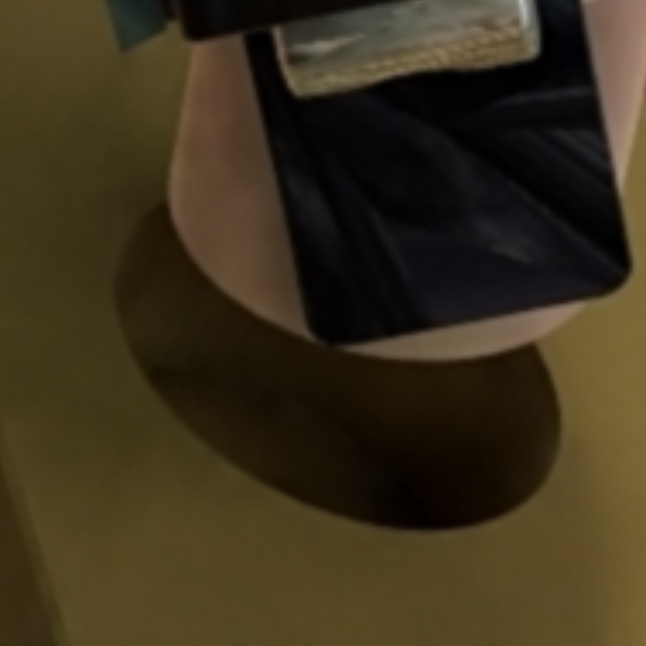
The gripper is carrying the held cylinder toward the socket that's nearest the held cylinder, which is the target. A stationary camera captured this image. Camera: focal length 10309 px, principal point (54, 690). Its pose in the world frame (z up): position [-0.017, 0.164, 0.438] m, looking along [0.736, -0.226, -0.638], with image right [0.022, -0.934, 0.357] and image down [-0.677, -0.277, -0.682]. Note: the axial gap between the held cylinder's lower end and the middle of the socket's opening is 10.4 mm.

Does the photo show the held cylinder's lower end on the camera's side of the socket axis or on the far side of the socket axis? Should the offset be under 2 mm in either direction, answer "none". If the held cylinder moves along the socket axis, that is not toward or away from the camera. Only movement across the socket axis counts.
none

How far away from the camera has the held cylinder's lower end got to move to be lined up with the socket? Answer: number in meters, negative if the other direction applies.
-0.001

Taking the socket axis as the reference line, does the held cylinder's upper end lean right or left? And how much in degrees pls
left, 13°

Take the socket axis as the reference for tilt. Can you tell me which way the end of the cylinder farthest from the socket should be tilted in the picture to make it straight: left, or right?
Right

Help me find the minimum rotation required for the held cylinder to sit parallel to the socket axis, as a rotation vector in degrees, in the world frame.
[13, -2, 0]

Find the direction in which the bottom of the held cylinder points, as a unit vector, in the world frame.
[-0.04, -0.23, -0.97]

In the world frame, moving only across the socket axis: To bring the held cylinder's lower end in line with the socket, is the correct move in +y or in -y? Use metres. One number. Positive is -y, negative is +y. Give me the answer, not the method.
0.001

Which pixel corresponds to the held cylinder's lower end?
(386, 223)

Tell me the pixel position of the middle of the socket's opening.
(338, 354)

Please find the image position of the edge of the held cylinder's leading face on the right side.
(597, 290)

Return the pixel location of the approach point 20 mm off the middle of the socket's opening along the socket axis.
(454, 136)

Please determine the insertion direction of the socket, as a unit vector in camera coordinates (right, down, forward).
[-0.36, 0.68, 0.64]

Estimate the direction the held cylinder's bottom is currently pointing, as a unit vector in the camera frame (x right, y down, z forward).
[-0.13, 0.75, 0.65]

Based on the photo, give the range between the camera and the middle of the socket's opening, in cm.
67.9 cm

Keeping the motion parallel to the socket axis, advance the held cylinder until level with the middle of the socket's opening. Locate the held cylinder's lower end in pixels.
(326, 335)
